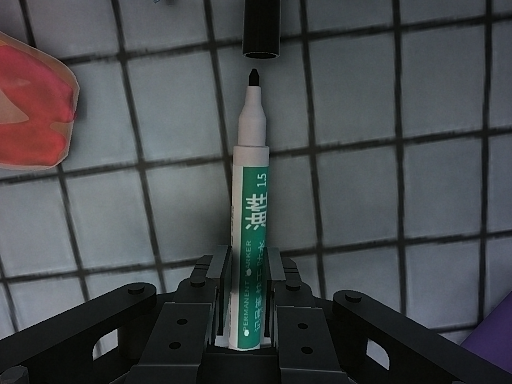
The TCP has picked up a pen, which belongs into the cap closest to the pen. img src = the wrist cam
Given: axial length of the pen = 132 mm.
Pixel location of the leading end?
[254, 68]

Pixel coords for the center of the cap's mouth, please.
[260, 55]

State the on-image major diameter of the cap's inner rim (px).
30 px

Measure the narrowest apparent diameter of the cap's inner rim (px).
6 px

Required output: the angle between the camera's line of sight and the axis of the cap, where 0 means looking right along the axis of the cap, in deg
80°

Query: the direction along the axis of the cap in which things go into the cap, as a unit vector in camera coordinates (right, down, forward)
[0.03, -0.98, -0.20]

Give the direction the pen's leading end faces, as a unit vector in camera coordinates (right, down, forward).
[0.04, -0.98, -0.18]

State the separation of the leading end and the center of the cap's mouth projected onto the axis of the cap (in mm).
5 mm

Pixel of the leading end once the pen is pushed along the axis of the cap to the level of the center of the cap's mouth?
[254, 56]

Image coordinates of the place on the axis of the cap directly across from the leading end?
[260, 68]

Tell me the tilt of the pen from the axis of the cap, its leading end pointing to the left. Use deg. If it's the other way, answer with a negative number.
-1

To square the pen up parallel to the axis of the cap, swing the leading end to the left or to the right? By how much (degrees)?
Left, 1°

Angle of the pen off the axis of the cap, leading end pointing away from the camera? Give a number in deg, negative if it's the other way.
1

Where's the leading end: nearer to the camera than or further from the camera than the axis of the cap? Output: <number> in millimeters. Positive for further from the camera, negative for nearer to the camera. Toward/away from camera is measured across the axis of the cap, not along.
2

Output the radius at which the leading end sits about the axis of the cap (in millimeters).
3 mm
